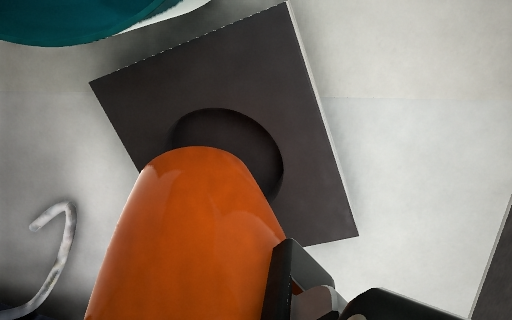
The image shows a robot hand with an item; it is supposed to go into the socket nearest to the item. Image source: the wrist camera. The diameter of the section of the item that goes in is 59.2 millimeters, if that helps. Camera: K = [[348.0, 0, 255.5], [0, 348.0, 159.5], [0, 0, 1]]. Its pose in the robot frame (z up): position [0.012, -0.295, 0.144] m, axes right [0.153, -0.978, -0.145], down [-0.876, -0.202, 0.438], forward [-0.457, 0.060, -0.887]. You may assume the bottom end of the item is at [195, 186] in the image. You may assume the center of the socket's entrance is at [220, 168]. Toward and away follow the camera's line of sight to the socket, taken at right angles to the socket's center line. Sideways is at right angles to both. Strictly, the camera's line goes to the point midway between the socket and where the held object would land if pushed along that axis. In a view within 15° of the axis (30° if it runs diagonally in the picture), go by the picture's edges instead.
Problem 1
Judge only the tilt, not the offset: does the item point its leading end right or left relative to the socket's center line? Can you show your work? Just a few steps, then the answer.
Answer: Leading end at [195, 186]
50 mm back along its center line: [201, 290]
If it were straight, that would be at [150, 262]
The difference has a component of 59.6 px right
At about 2.9 px/mm, that's 59.6 / 2.9 = 20.6 mm
Its rear end leans asin(20.6 / 50) = 24° that way, so its leading end points left
Final answer: left
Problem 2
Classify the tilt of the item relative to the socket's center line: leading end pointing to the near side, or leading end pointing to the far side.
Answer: near side
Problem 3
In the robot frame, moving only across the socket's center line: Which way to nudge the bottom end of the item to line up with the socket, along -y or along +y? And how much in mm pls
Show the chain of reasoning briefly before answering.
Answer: Move right ≈ 6.1 mm, along [-0.33, -0.94, 0.00]
Move to the far side ≈ -8.0 mm, along [-0.94, 0.33, 0.00]
y: 6.1 × -0.94 + -8.0 × 0.33 = -8.4 mm
Final answer: 8.4 mm -y
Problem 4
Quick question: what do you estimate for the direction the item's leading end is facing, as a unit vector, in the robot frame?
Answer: [0.26, 0.34, -0.90]
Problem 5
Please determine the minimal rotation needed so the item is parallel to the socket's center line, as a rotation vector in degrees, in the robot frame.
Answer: [-20, 16, 0]
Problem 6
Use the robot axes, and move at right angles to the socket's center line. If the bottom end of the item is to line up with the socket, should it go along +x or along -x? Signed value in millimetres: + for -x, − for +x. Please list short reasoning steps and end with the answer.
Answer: Move right ≈ 6.1 mm, along [-0.33, -0.94, 0.00]
Move to the far side ≈ -8.0 mm, along [-0.94, 0.33, 0.00]
x: 6.1 × -0.33 + -8.0 × -0.94 = 5.5 mm
Final answer: -5.5
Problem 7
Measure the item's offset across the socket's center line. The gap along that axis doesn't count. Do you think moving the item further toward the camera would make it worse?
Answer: No
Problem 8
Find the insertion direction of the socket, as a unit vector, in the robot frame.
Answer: [0.00, 0.00, -1.00]
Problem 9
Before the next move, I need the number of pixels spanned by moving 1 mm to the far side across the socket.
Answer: 1.8
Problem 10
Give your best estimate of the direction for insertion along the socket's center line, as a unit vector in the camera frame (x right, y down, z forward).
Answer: [0.15, -0.44, 0.89]
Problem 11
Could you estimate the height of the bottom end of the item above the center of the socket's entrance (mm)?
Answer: 11.0
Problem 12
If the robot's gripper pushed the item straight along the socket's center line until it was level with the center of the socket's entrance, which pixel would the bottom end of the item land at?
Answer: [202, 174]
